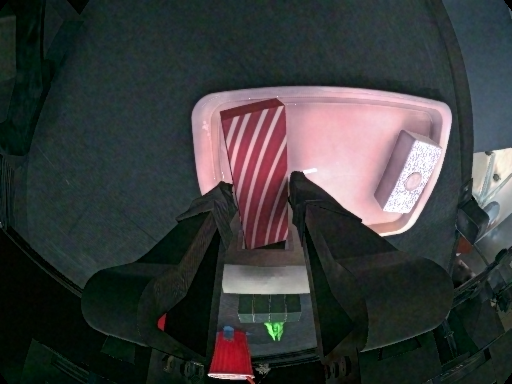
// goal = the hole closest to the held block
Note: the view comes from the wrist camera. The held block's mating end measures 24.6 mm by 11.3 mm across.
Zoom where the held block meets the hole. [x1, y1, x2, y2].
[190, 80, 370, 260]
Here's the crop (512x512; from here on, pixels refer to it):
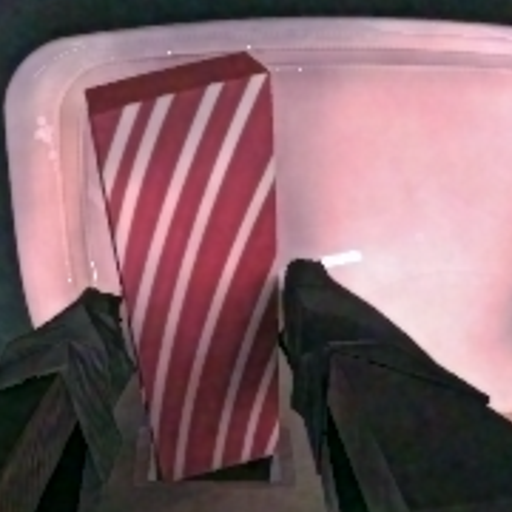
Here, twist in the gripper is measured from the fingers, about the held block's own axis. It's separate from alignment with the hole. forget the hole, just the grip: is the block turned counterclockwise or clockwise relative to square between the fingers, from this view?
counterclockwise
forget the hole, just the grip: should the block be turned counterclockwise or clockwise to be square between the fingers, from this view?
clockwise
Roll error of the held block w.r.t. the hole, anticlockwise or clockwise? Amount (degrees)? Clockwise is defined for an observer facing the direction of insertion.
14.8° anticlockwise
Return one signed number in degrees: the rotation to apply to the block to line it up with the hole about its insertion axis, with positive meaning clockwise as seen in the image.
14.8
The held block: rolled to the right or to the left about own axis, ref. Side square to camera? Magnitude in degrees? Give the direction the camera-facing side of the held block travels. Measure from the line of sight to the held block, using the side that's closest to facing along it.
10.1° right
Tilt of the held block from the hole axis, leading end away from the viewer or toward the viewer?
Away
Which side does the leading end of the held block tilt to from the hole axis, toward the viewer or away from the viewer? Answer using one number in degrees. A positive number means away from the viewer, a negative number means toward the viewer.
2.4
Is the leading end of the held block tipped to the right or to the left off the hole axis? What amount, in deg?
5.8° right
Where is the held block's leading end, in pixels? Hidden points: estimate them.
[215, 449]
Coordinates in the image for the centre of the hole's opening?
[214, 456]
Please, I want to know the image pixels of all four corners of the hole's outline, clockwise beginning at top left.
[152, 432], [276, 433], [281, 481], [148, 480]
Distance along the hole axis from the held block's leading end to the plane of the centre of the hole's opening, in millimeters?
2 mm
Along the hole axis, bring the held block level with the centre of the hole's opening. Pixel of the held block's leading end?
[214, 455]
